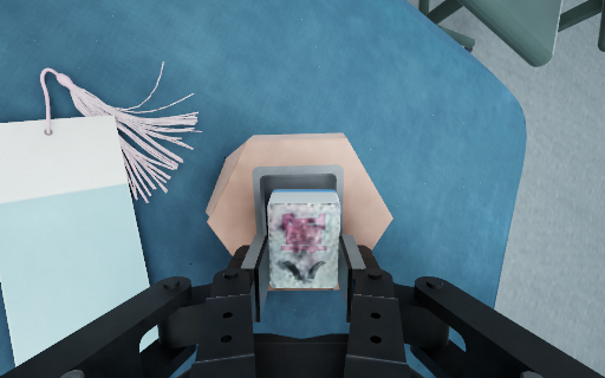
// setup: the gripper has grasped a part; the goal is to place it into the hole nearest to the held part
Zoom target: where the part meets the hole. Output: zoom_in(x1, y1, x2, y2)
zoom_in(210, 100, 420, 310)
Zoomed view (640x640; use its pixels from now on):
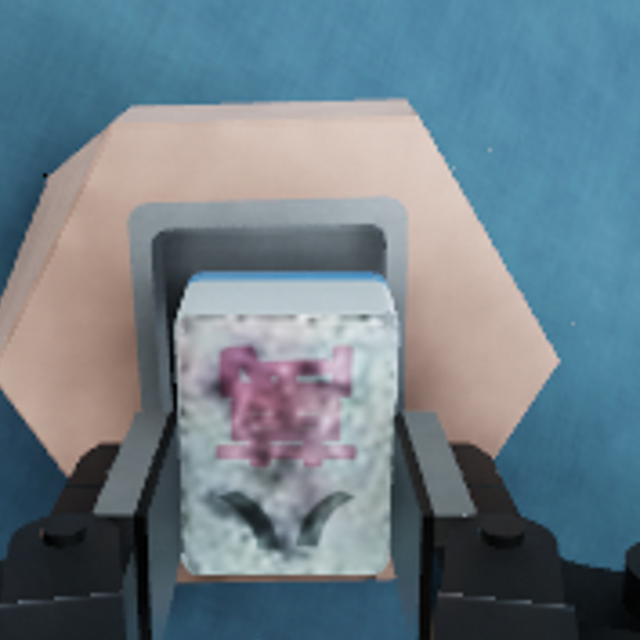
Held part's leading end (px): (287,394)
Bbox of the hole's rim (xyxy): [149, 223, 386, 500]
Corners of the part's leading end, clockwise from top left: (187,270), (387,271), (379,509), (194,508)
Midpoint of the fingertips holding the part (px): (285,487)
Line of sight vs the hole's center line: 22°
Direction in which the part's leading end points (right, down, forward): [0.01, -0.28, 0.96]
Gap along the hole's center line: 0.3 mm
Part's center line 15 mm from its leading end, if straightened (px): (286,433)
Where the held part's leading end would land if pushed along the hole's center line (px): (287,393)
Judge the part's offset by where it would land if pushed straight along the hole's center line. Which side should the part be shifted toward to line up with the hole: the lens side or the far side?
the lens side
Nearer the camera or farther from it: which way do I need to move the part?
Nearer the camera.
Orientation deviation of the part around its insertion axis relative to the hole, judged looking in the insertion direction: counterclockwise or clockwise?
clockwise
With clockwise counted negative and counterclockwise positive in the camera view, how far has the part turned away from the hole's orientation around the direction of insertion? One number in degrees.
-2°
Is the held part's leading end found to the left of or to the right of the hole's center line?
Right
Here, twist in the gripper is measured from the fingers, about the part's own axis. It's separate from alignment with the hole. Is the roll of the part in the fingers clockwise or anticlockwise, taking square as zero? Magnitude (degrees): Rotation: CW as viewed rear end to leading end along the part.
0°
